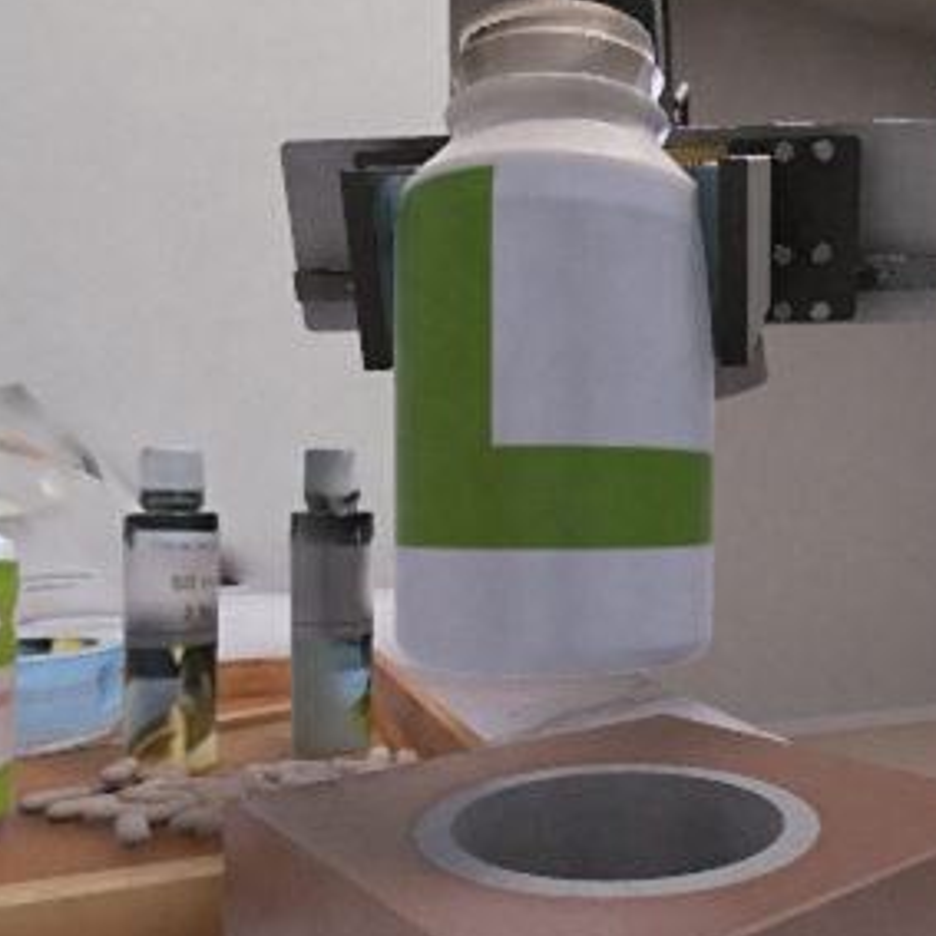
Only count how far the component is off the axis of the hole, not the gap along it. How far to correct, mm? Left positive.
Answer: -9.7 mm
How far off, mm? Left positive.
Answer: 9.7 mm
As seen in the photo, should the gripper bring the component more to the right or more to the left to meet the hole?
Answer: It should bring it more to the right.
